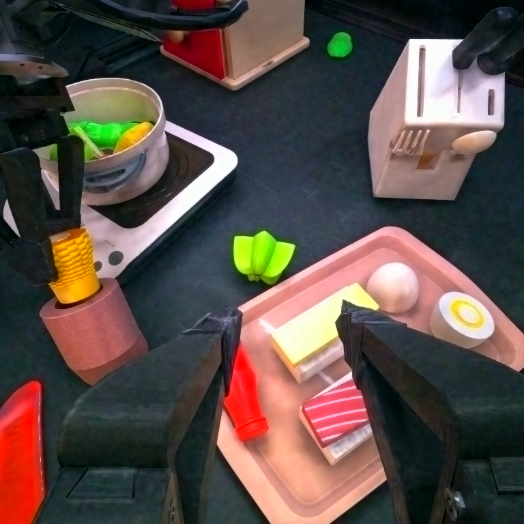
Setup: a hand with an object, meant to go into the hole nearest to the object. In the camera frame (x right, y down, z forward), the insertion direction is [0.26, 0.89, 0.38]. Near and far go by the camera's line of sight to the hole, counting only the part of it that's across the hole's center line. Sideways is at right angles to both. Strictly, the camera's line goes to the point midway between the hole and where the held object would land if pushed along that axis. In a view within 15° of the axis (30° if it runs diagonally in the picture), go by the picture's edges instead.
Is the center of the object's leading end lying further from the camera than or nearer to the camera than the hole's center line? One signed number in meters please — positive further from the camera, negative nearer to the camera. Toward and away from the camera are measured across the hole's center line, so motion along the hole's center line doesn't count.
-0.0064
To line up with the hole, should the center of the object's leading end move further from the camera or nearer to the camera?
Further
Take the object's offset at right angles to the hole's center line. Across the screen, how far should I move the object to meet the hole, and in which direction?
1.2 mm to the left
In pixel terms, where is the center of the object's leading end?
(80, 293)
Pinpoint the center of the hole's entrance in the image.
(79, 296)
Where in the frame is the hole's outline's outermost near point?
(82, 303)
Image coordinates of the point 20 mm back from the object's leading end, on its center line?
(67, 266)
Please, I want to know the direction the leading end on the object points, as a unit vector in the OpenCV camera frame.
[0.24, 0.90, 0.38]
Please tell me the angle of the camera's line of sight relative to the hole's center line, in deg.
72 degrees
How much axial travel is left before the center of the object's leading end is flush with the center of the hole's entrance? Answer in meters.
0.0031 m
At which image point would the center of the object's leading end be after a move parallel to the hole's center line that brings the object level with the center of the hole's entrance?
(82, 297)
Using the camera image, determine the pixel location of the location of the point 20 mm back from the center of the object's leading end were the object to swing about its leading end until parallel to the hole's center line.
(67, 267)
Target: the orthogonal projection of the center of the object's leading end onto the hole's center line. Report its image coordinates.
(77, 292)
